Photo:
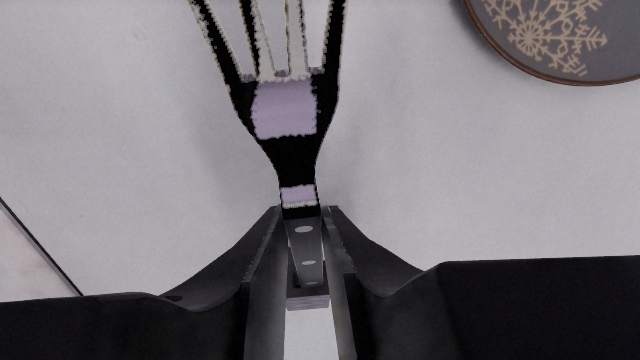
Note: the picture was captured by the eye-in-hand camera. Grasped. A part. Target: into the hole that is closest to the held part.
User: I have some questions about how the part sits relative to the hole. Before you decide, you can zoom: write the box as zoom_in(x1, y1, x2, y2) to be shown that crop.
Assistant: zoom_in(250, 240, 350, 340)
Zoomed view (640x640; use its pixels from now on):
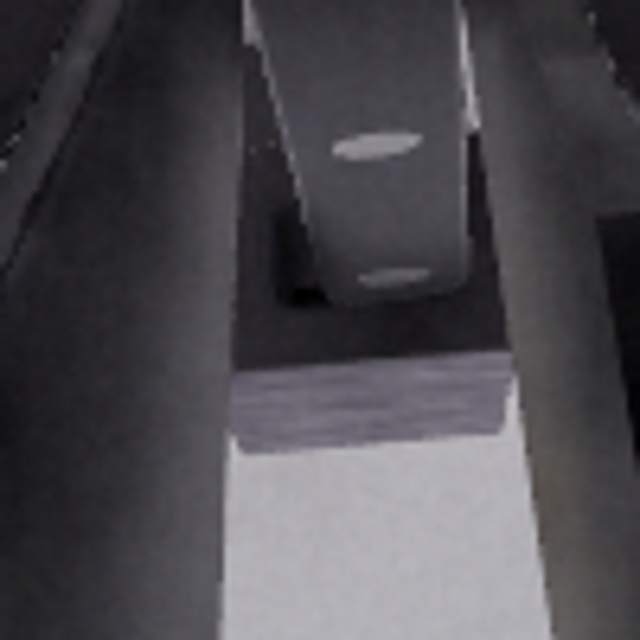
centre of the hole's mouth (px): (361, 249)
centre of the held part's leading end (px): (395, 272)
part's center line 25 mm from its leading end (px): (387, 211)
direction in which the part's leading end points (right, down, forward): [0.01, 0.43, 0.90]

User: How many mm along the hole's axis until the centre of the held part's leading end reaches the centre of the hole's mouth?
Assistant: Unclear from nearly end-on: probably 0 to 10 mm. A look from the side would settle it.
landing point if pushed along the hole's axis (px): (395, 273)

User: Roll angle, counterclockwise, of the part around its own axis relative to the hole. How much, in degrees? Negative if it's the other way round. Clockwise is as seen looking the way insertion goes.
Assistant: 2

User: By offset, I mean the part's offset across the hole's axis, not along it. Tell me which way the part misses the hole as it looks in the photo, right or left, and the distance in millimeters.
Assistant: Right, 3.2 millimeters

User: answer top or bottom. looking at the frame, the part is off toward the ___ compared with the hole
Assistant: bottom
